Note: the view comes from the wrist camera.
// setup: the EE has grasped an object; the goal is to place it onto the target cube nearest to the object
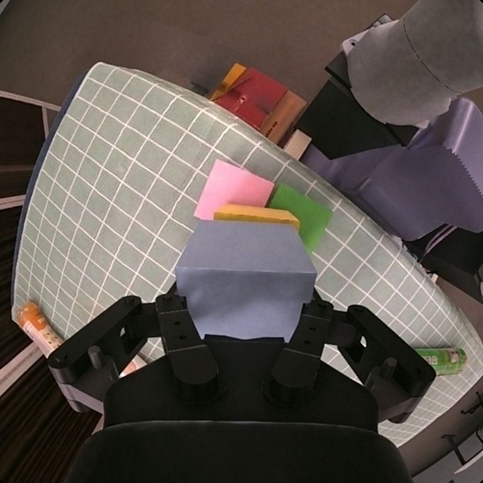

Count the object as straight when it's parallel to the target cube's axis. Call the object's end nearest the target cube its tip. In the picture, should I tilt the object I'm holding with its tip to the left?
No

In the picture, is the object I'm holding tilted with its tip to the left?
Yes

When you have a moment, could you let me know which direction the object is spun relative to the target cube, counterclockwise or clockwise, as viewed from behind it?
Counterclockwise

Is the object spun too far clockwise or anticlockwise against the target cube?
anticlockwise

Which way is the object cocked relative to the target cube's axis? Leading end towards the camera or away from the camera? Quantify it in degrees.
10° towards

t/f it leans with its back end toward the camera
false

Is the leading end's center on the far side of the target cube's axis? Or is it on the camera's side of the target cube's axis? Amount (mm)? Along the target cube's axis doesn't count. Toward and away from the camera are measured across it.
0.8 mm to the far side

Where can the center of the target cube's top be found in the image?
[252, 258]

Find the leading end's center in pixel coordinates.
[245, 262]

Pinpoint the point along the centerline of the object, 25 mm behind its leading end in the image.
[244, 279]

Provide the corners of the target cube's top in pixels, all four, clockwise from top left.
[213, 211], [300, 220], [287, 299], [208, 291]

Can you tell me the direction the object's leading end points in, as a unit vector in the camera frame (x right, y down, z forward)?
[0.03, -0.41, 0.91]

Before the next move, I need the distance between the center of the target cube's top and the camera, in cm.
19.5 cm

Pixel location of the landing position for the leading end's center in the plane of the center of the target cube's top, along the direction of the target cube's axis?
[245, 258]
